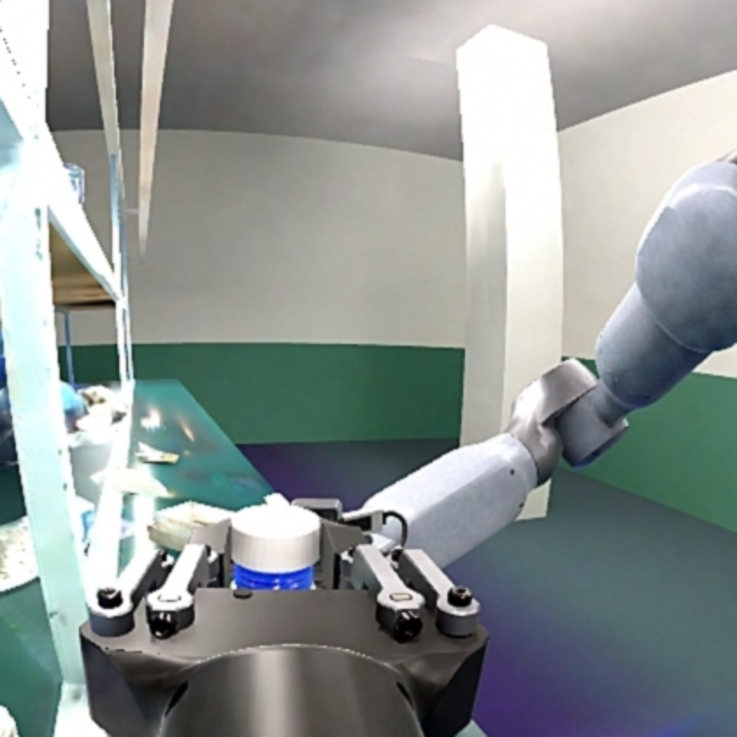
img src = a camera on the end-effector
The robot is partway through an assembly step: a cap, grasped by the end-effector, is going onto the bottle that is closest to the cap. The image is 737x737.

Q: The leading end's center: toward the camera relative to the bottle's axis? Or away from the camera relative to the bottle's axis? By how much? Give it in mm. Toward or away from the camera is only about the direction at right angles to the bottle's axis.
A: away, 1.7 mm
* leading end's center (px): (274, 553)
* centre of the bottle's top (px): (273, 558)
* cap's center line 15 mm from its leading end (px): (275, 518)
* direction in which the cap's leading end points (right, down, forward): [-0.01, 0.97, 0.23]
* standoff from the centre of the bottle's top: 1.6 mm
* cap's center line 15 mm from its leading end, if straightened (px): (275, 518)
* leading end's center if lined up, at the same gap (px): (273, 555)
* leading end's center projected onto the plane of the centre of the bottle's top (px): (274, 557)
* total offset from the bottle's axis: 1.7 mm
